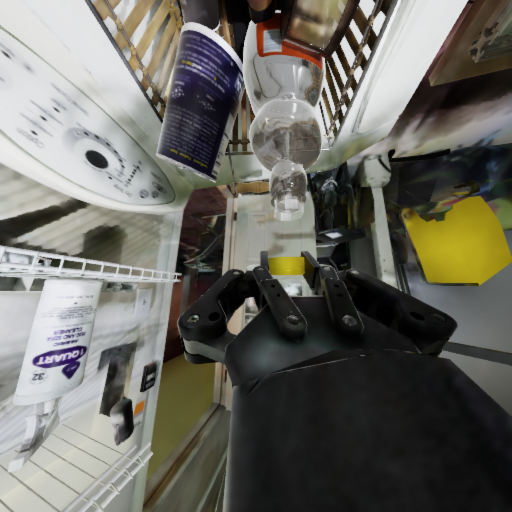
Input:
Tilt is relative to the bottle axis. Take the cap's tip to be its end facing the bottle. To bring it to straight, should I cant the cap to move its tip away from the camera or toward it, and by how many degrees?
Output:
Tip away from the camera, 9°
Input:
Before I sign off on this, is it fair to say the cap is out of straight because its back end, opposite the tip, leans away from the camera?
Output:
Yes
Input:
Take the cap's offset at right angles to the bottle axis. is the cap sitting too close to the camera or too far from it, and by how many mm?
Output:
too far from the camera, 7.8 mm
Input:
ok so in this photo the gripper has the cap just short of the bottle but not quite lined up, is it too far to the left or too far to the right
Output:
too far to the left
